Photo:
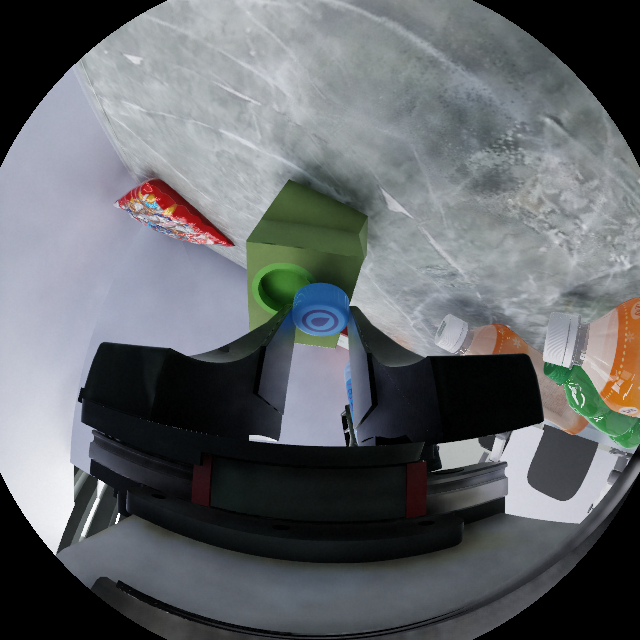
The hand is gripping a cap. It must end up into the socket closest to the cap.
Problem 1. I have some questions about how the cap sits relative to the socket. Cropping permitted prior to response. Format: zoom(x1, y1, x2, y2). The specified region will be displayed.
zoom(200, 190, 440, 430)
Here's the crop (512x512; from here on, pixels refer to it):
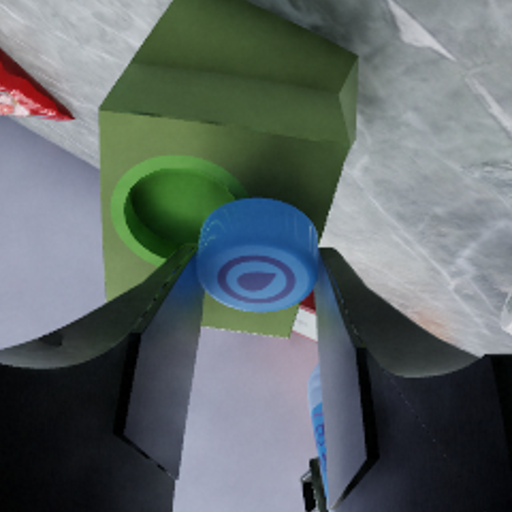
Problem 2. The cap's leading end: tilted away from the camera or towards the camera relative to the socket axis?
towards
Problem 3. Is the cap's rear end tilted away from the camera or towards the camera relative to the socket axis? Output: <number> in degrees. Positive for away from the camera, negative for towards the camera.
8
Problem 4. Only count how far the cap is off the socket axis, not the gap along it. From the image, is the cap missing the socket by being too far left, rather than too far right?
No
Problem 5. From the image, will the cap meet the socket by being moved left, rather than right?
Yes
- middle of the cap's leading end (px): [259, 241]
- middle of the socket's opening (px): [181, 218]
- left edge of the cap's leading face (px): [200, 233]
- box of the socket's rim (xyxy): [123, 168, 240, 262]
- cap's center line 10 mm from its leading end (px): [257, 268]
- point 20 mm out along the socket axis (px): [170, 265]
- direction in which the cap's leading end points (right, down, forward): [0.05, -0.78, 0.62]
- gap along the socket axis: 5 mm
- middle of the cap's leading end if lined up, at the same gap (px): [179, 229]
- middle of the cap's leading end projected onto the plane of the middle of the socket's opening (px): [259, 229]
